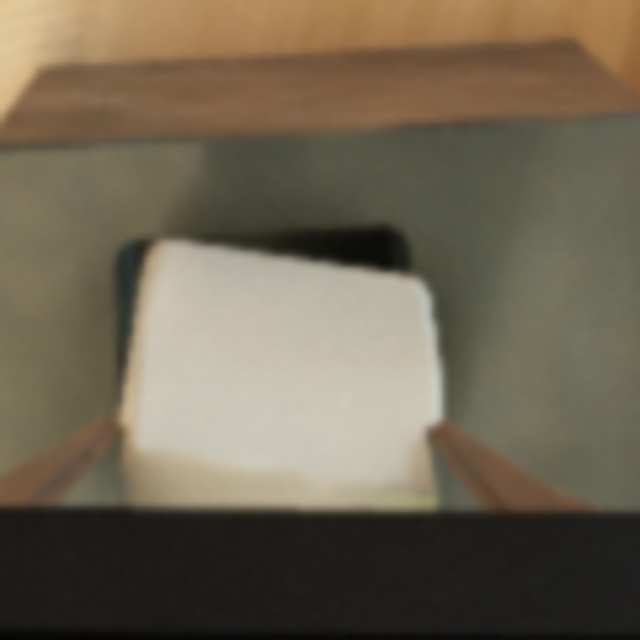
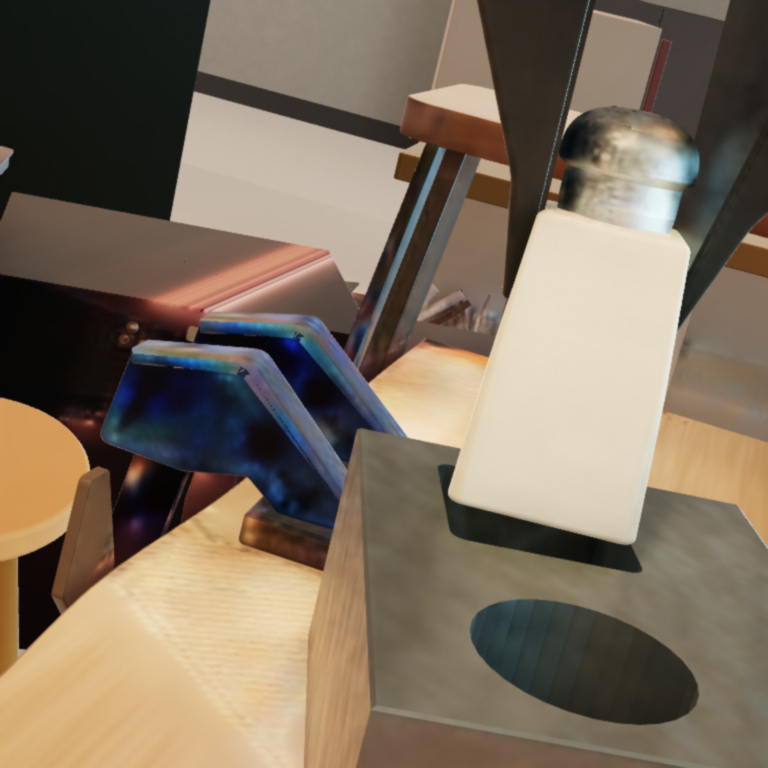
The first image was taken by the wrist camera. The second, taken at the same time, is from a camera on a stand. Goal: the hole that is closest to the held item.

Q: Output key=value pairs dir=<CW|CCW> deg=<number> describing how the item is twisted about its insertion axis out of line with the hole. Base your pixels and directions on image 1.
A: dir=CW deg=11.0
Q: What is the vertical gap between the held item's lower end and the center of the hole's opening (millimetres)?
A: 4.3 mm
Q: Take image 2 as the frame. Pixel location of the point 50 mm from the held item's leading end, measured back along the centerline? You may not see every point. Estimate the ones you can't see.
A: (605, 250)
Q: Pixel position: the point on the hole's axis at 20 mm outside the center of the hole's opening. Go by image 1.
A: (268, 466)
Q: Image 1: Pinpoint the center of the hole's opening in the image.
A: (267, 390)
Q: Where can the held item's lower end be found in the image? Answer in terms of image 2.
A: (541, 497)
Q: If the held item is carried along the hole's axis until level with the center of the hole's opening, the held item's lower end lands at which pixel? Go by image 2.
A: (536, 517)
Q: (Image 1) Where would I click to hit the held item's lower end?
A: (269, 411)
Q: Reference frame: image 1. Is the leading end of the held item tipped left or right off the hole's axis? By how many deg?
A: right, 0.7°
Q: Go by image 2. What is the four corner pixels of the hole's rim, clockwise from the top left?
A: (436, 462), (607, 496), (645, 575), (451, 537)
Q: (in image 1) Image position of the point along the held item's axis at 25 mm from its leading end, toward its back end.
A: (267, 498)
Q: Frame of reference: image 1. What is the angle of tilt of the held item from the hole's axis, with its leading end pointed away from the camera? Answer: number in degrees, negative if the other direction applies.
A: +3.9
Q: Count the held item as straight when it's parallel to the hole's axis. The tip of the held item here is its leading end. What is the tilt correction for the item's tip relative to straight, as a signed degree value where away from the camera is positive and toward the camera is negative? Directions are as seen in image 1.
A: -3.9°
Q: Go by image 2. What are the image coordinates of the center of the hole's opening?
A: (535, 515)
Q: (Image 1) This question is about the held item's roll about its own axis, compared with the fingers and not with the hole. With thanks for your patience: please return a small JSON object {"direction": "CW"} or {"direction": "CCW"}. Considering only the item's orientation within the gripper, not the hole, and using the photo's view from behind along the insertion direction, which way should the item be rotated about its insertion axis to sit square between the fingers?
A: {"direction": "CCW"}
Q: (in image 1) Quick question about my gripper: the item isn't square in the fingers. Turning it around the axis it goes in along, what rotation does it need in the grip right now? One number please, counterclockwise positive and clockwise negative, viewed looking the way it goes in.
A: 8.0°
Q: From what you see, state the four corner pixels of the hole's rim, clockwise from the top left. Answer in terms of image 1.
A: (113, 240), (408, 224), (425, 544), (122, 562)
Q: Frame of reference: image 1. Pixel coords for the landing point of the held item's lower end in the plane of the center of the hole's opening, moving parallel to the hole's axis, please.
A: (269, 396)
